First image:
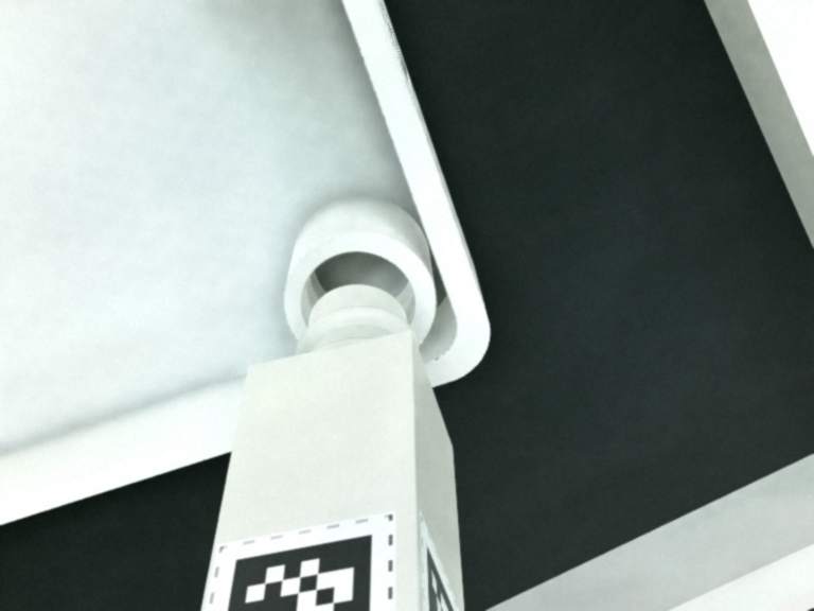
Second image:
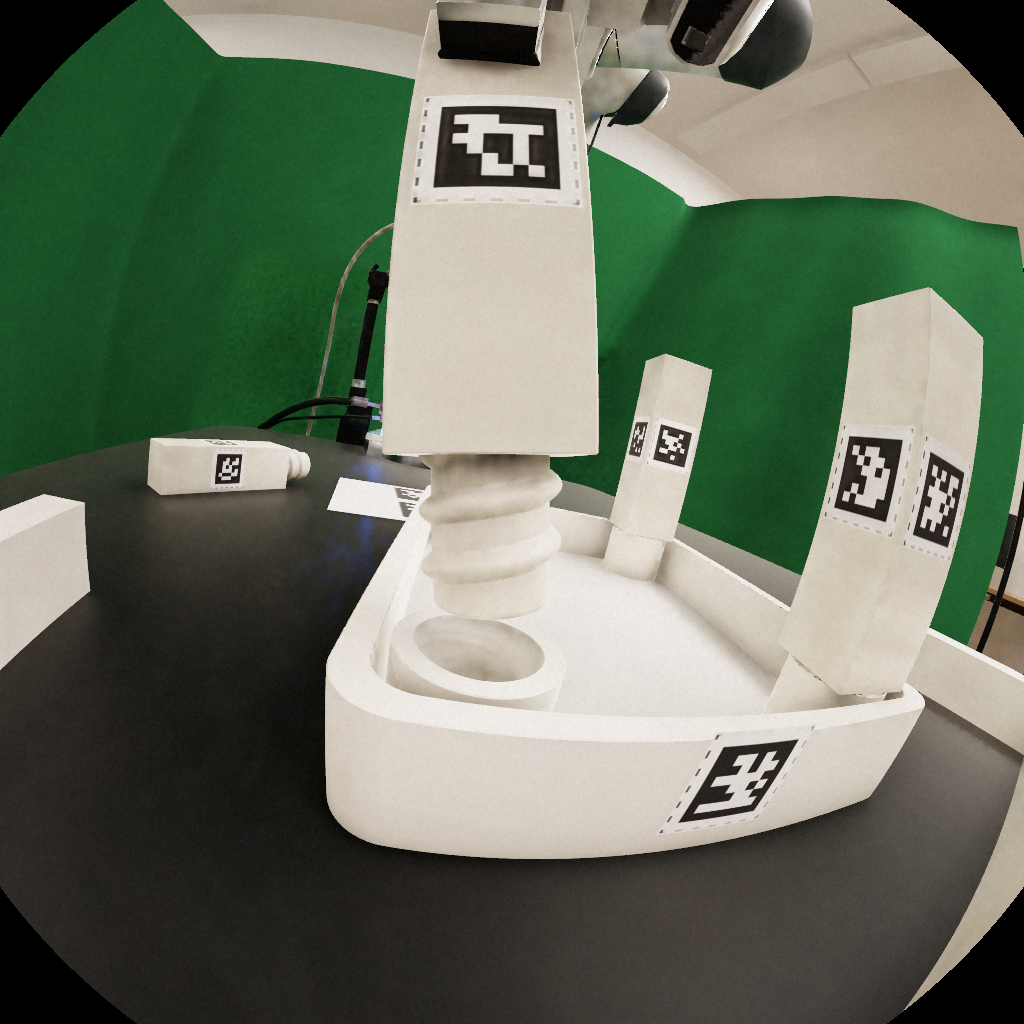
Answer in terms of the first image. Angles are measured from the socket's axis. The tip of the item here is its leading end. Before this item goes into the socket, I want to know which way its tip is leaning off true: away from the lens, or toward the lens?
Toward the lens
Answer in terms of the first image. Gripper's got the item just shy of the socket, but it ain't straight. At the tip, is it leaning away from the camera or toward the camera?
Toward
